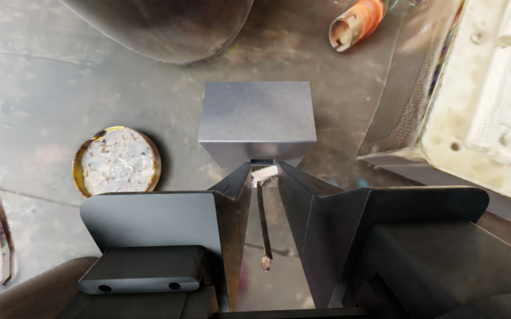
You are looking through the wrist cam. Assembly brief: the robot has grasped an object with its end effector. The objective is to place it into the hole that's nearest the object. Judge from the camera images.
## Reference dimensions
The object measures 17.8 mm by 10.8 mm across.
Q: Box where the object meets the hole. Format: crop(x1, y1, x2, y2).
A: crop(200, 120, 370, 290)
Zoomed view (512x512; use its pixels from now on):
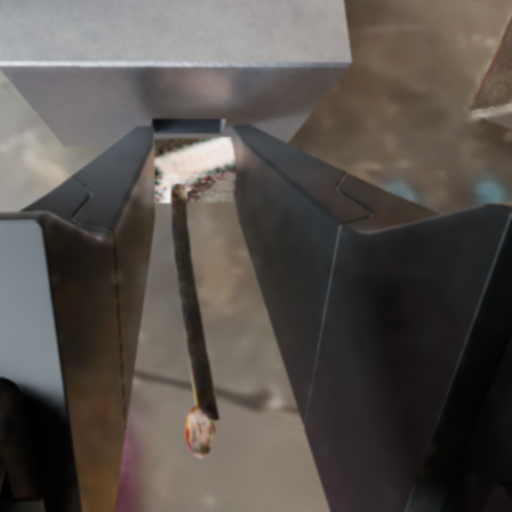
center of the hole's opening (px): [187, 126]
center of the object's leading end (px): [193, 153]
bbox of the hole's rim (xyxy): [149, 118, 226, 133]
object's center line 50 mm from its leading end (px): [199, 393]
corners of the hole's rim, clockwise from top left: [149, 118], [226, 119], [221, 133], [151, 133]
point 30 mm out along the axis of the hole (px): [187, 249]
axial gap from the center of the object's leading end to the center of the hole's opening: 9 mm
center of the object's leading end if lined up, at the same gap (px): [187, 160]
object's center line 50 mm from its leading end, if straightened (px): [194, 398]
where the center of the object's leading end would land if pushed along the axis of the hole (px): [193, 118]
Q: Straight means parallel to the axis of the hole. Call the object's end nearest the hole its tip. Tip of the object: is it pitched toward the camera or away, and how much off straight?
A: Away, 26°
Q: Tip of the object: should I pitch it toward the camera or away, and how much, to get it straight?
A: Toward, 26°
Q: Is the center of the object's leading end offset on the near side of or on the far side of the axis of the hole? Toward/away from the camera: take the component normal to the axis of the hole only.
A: near side
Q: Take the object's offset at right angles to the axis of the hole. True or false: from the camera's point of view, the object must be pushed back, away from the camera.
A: True
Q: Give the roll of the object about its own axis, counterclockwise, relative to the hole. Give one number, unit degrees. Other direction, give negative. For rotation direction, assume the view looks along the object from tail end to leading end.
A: 2
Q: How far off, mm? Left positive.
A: -1 mm
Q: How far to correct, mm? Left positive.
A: 1 mm
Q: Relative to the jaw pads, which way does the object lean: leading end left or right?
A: right
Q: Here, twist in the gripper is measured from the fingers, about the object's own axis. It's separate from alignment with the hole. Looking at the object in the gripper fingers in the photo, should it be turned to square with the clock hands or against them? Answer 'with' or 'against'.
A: with
